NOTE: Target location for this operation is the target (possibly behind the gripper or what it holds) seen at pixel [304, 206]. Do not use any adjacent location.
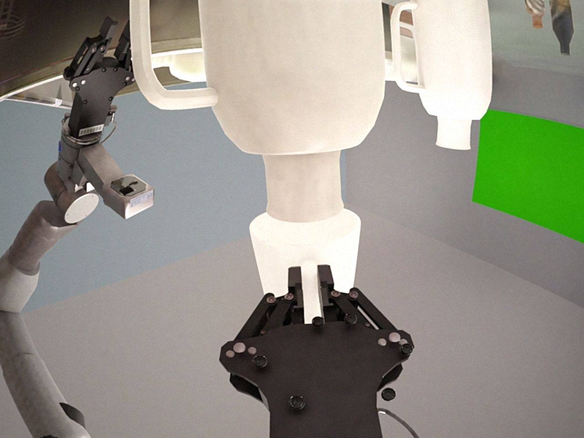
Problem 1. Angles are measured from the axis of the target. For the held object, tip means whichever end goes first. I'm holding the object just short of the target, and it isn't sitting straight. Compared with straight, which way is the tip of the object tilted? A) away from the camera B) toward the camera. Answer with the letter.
A
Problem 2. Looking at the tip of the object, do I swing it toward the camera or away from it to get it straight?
Toward
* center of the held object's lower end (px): [304, 221]
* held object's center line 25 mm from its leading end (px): [306, 248]
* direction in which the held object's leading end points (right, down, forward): [-0.07, -0.93, -0.35]
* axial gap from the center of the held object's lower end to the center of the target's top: 14 mm
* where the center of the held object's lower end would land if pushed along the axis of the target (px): [303, 205]
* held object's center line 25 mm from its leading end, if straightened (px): [306, 247]
